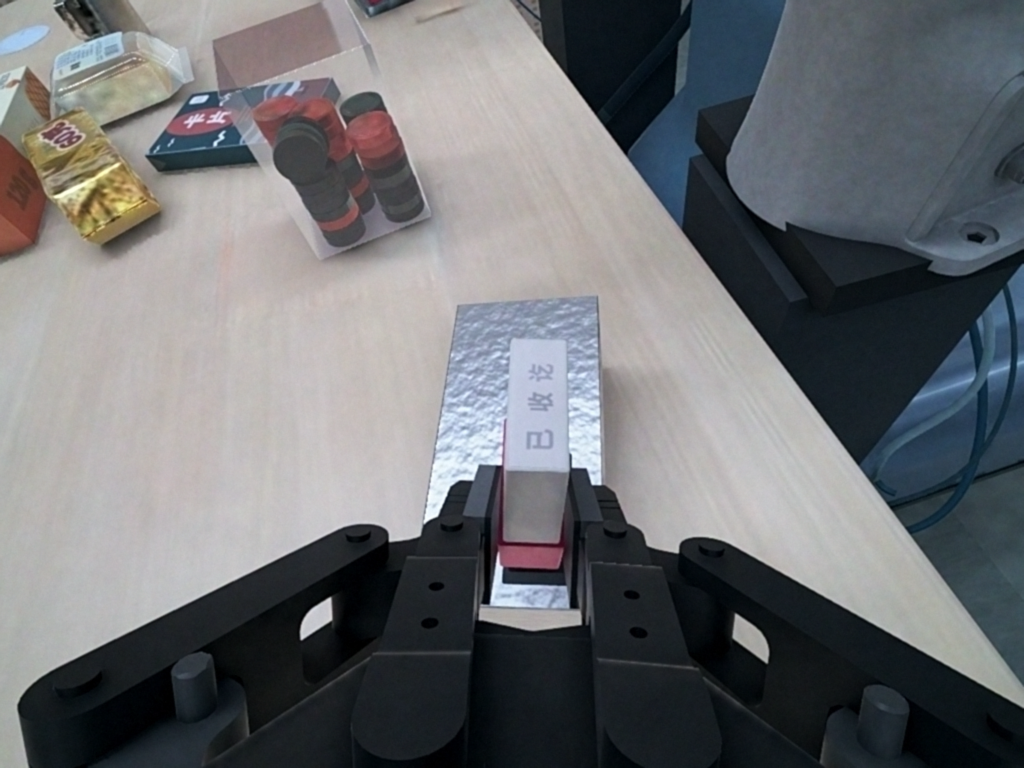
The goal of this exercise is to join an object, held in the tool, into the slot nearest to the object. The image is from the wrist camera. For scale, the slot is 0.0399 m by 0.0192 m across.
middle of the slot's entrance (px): (538, 514)
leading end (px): (530, 505)
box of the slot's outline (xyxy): [508, 462, 566, 573]
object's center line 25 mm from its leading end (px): (532, 474)
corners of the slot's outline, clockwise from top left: (515, 463), (566, 462), (565, 573), (508, 571)
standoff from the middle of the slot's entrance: 21.7 mm
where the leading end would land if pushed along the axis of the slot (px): (539, 528)

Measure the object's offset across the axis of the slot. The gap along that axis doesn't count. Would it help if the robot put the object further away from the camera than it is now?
Yes

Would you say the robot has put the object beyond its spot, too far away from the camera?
No

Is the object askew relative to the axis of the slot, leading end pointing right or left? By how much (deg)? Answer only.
9 deg left

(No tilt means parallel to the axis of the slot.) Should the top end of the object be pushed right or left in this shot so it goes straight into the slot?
Left.

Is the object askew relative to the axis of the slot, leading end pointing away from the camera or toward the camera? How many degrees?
4 deg away

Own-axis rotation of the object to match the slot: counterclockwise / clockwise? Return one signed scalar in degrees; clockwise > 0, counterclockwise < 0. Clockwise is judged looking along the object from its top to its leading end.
2

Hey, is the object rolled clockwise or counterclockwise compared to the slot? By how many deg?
2 deg counterclockwise
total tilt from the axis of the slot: 10 deg
